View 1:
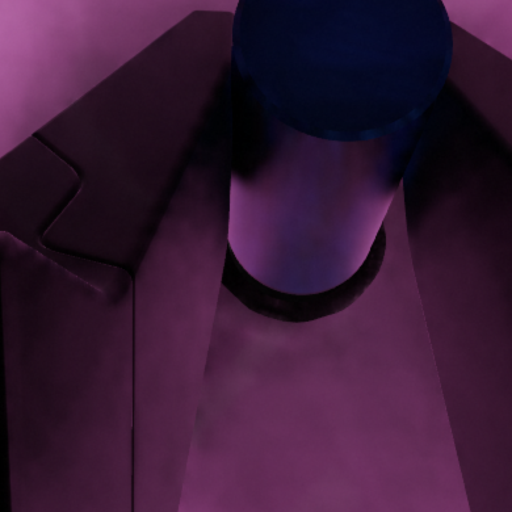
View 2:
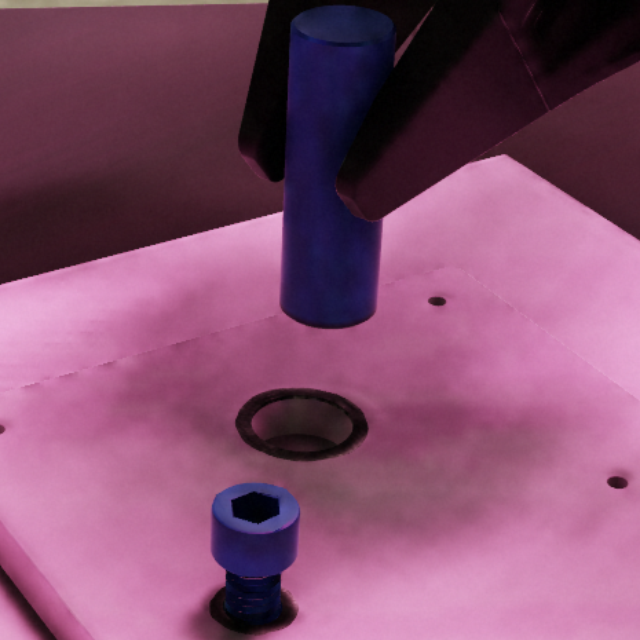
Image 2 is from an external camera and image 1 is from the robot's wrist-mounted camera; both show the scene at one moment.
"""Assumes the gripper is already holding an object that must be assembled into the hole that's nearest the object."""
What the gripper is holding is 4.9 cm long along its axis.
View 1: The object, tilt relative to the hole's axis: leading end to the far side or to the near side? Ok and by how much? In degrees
0°

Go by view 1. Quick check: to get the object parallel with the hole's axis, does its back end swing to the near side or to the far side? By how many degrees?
0°

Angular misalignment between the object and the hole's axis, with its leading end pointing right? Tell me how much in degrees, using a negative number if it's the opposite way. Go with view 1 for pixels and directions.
0

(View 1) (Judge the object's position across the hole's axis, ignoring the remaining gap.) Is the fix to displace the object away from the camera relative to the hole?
Yes

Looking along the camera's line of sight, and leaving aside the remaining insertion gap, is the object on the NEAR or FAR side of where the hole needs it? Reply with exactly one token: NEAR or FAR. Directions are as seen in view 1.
NEAR
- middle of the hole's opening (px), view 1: (295, 232)
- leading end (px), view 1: (299, 220)
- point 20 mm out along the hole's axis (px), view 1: (305, 182)
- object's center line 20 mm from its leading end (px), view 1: (313, 161)
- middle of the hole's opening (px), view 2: (302, 422)
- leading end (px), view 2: (328, 306)
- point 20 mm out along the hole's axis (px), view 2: (306, 321)
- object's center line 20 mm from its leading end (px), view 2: (334, 197)
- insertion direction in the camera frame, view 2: [0.00, 0.86, 0.52]
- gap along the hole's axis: 21 mm
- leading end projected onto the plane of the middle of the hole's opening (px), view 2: (322, 413)
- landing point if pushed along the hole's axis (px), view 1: (289, 269)

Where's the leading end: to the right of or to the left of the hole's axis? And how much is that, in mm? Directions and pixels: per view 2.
3 mm right

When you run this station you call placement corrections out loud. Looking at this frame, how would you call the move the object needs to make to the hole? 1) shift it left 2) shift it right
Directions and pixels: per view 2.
1
